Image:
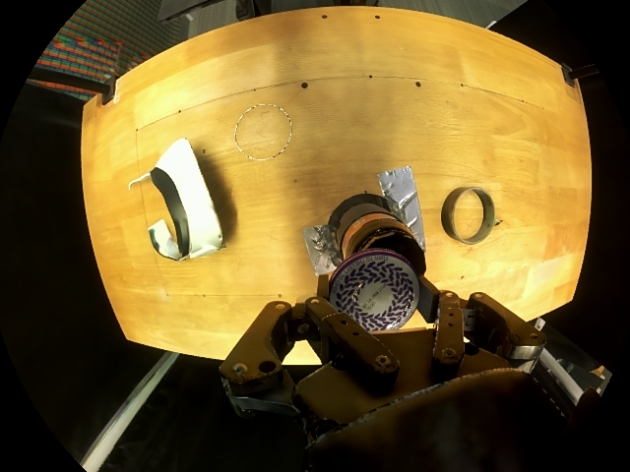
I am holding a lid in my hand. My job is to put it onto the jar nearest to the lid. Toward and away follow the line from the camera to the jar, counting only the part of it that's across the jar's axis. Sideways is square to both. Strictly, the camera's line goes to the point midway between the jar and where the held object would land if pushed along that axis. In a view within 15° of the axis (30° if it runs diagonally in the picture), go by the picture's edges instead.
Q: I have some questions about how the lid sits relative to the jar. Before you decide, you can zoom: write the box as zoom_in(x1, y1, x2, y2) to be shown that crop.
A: zoom_in(270, 170, 490, 390)
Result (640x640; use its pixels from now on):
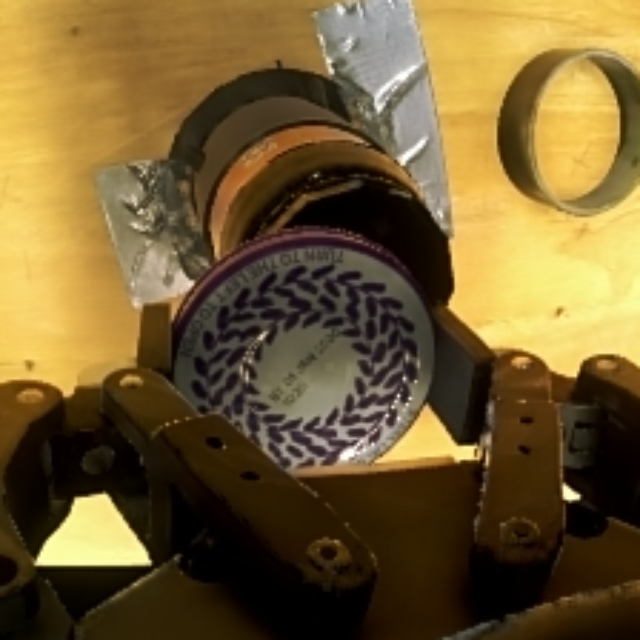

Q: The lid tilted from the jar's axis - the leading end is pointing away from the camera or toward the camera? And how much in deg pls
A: Away, 2.7°

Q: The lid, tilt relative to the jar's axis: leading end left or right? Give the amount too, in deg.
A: Left, 1.9°
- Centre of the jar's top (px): [355, 293]
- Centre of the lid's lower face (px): [301, 359]
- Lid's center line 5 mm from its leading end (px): [305, 368]
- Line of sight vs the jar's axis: 27.7°
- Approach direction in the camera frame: [0.06, -0.24, 0.97]
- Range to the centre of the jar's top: 18.3 cm
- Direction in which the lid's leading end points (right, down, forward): [0.06, -0.18, 0.98]
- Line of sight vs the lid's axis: 27.7°
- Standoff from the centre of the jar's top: 22.6 mm
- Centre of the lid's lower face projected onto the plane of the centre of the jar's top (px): [286, 320]
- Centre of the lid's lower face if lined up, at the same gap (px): [379, 328]
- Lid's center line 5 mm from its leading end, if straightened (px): [305, 369]
